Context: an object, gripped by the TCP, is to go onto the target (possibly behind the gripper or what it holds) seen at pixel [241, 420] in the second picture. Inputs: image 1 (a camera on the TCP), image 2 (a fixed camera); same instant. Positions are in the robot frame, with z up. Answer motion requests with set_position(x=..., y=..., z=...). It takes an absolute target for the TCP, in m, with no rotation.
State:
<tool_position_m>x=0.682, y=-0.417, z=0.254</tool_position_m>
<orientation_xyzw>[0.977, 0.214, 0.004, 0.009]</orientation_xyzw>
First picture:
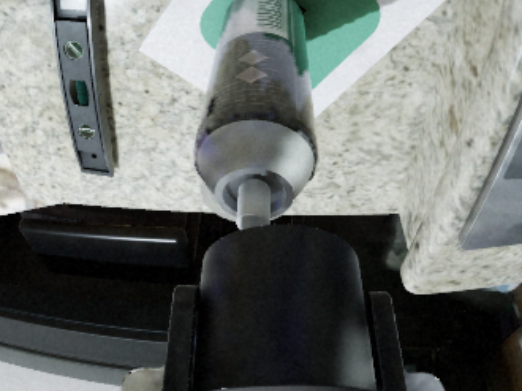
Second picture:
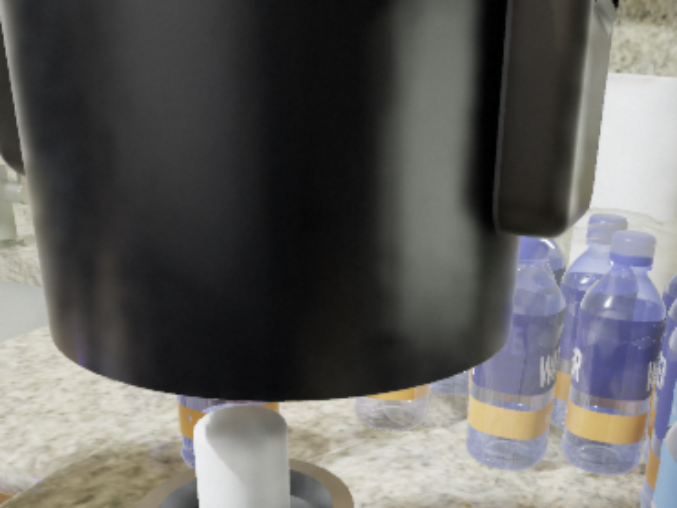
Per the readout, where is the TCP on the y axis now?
-0.417
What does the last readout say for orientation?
[0.977, 0.214, 0.004, 0.009]
